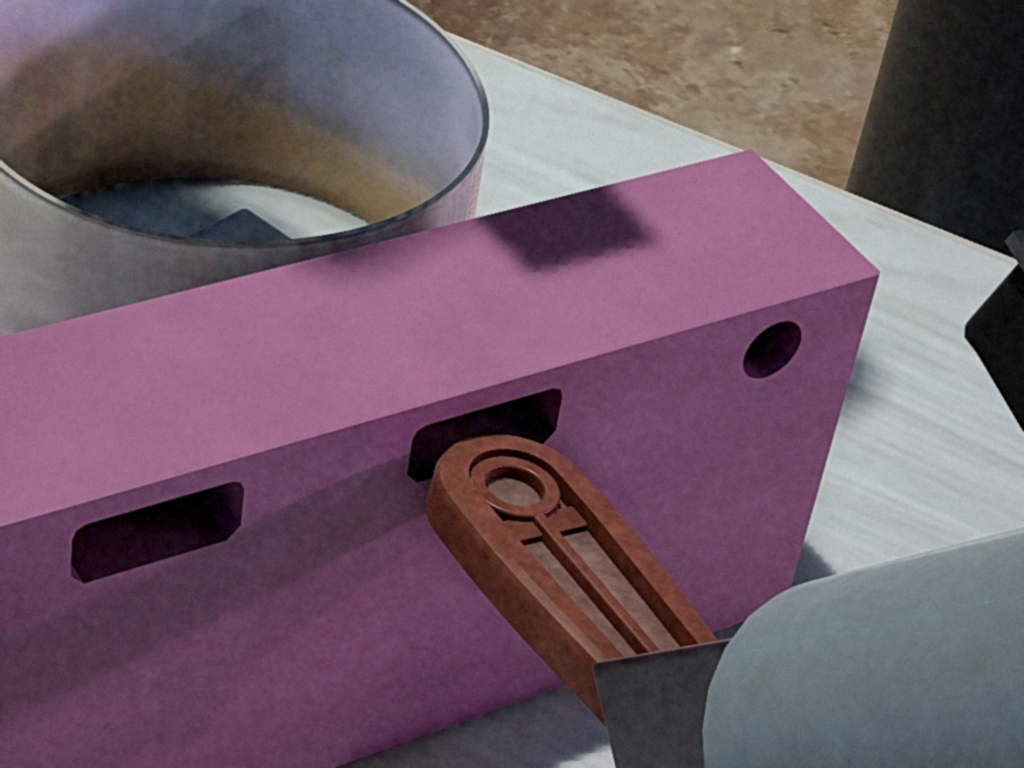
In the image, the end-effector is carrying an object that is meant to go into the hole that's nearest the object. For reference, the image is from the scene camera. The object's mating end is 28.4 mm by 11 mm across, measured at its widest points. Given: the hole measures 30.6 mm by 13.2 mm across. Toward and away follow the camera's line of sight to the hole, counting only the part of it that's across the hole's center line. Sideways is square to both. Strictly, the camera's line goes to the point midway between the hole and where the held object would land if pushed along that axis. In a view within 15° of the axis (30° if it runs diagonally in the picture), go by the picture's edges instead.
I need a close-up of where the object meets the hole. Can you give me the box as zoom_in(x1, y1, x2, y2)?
zoom_in(220, 320, 630, 730)
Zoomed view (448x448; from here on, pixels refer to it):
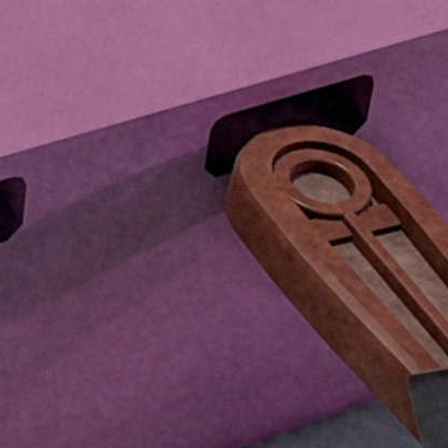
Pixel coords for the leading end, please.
[270, 146]
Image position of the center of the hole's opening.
[290, 125]
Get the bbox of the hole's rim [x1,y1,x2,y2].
[205, 75, 373, 174]
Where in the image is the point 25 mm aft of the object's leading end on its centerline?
[353, 245]
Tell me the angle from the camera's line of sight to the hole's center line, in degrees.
53
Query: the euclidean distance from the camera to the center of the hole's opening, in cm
45.4 cm
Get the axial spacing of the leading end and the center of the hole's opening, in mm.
0.2
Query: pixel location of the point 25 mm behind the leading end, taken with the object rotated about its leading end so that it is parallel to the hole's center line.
[352, 246]
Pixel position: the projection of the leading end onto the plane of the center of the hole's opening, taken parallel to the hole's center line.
[270, 145]
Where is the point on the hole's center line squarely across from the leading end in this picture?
[290, 126]
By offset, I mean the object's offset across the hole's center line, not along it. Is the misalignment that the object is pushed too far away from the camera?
Yes
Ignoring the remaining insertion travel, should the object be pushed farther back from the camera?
No.
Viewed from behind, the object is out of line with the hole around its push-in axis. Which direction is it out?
Clockwise
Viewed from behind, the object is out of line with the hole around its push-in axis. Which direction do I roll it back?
Counterclockwise
